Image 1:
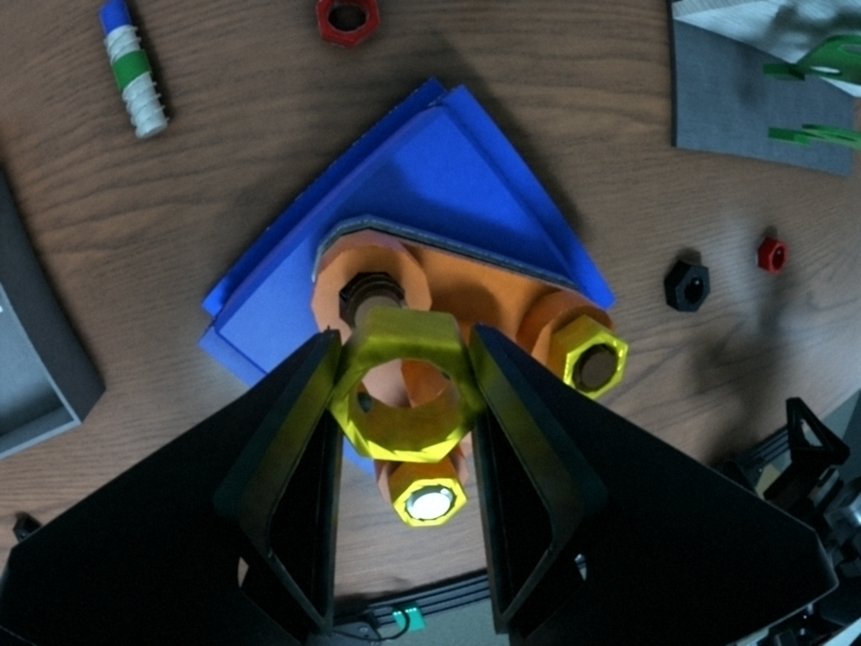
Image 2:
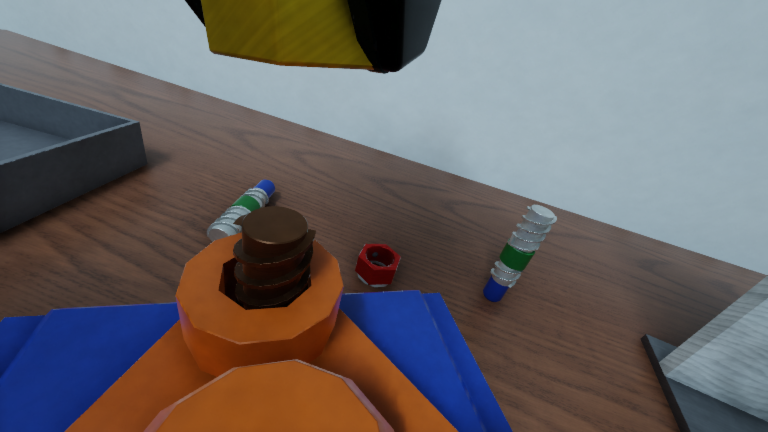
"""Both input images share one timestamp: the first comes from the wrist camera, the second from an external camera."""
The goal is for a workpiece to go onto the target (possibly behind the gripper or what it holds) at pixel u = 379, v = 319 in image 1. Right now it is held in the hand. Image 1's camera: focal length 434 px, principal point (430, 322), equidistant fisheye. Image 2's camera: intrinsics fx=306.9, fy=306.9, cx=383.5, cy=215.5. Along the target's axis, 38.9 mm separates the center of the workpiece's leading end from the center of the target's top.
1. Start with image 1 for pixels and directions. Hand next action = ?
Swing the workpiece's back end 9 deg right, pivoting on its leading end. Move the workpiece 3 mm left and 3 mm away from the camera. Then slide it straight on.
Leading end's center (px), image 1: (405, 367)
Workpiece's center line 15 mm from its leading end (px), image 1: (406, 405)
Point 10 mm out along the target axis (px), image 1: (382, 332)
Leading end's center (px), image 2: (307, 59)
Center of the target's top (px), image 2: (276, 222)
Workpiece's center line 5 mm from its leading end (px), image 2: (306, 29)
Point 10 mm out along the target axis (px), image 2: (277, 188)
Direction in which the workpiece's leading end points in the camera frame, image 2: [-0.09, 0.86, 0.50]
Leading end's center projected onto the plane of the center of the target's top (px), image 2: (293, 219)
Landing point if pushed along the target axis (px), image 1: (385, 307)
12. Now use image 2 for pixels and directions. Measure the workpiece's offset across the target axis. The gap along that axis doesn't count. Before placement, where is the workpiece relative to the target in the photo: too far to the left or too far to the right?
It's too far to the right.
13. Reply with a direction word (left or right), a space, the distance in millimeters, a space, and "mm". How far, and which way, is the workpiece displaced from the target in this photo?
right 4 mm
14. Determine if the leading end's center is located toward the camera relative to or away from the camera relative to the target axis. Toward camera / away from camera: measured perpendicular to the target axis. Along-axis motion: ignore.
Away
